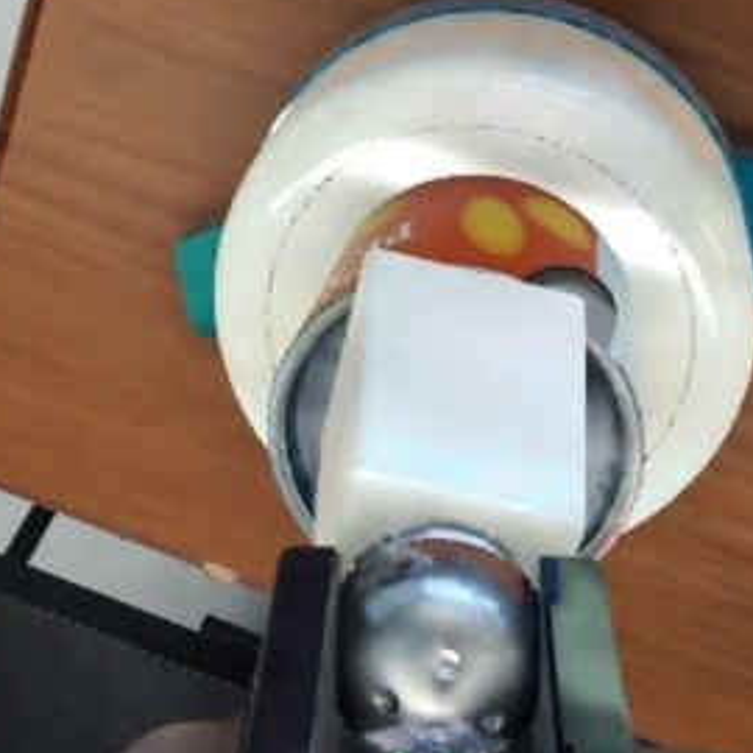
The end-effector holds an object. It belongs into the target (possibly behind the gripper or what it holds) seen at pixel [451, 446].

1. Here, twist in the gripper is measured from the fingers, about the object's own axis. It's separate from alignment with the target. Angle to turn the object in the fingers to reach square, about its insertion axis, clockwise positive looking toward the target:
-12°
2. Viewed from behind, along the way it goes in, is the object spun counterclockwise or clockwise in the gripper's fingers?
clockwise
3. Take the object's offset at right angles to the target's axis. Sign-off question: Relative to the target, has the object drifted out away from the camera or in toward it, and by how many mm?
In toward the camera, 18.0 mm
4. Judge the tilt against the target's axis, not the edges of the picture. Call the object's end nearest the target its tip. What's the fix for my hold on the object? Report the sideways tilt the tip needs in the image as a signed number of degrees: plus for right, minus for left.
5°
